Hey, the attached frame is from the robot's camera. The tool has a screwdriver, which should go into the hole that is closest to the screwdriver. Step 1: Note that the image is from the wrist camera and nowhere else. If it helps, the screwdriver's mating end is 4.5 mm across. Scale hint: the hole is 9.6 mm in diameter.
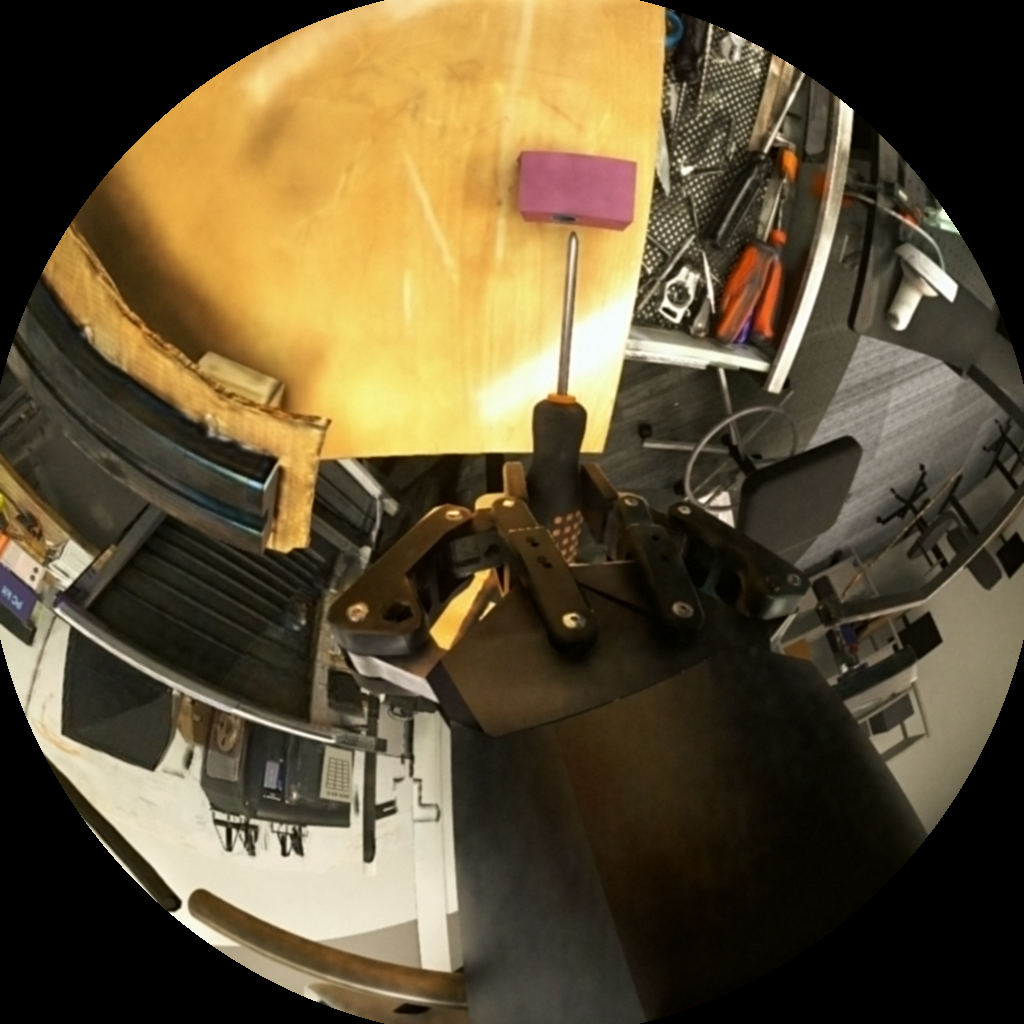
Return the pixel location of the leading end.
(573, 231)
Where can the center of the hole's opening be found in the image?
(564, 218)
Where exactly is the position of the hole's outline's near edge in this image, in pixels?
(564, 216)
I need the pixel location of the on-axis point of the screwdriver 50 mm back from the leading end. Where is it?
(565, 348)
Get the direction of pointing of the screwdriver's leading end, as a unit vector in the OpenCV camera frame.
[0.06, -0.88, -0.46]
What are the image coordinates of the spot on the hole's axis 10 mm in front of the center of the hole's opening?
(562, 240)
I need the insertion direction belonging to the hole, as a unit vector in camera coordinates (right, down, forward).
[0.05, -0.82, -0.56]
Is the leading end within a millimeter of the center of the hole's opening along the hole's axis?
No
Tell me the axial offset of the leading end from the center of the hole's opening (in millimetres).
6.2 mm
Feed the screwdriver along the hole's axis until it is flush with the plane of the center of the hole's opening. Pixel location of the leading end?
(574, 218)
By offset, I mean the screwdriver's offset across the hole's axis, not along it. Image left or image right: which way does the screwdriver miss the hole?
Image right
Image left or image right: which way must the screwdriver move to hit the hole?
Image left
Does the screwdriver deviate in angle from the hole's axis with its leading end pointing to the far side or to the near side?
Far side
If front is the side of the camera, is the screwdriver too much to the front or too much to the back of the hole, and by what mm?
Too much to the front, 3.3 mm.
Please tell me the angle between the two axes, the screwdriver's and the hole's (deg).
7 degrees
